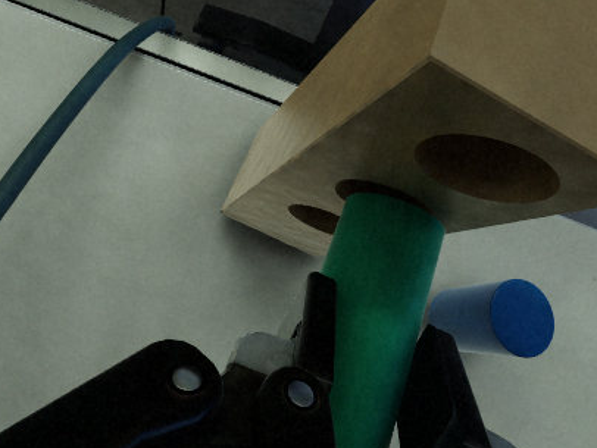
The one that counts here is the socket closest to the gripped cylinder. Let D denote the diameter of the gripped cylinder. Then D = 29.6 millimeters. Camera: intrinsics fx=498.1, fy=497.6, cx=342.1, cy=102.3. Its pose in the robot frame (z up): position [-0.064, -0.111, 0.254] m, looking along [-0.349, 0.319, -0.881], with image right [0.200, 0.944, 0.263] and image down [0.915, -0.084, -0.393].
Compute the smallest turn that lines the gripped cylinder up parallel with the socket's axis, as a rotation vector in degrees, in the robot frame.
[0, -1, 0]

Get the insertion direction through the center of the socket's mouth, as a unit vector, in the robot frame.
[-0.85, 0.53, 0.00]

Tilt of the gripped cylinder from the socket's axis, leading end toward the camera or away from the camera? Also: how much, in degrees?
Toward, 1°

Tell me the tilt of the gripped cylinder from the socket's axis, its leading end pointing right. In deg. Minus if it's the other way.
0

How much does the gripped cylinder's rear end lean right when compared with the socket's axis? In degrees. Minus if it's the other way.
0

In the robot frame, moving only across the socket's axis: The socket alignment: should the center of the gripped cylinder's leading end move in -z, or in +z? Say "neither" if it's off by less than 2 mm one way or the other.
-z

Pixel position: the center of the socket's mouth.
(383, 203)

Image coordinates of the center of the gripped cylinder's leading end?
(395, 215)

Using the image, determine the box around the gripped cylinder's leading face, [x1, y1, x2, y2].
[346, 191, 445, 236]

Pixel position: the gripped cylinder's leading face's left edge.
(346, 198)

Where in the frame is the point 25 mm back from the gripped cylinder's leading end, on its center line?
(368, 301)

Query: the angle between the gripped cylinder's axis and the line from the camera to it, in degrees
73°

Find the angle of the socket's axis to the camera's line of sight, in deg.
71°

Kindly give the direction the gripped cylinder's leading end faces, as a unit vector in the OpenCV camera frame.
[0.34, -0.82, 0.46]

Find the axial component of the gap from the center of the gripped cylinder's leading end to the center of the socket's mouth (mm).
2.6 mm

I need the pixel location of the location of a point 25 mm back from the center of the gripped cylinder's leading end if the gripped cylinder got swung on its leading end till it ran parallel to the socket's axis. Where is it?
(368, 301)

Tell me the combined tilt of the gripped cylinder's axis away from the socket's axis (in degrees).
1°
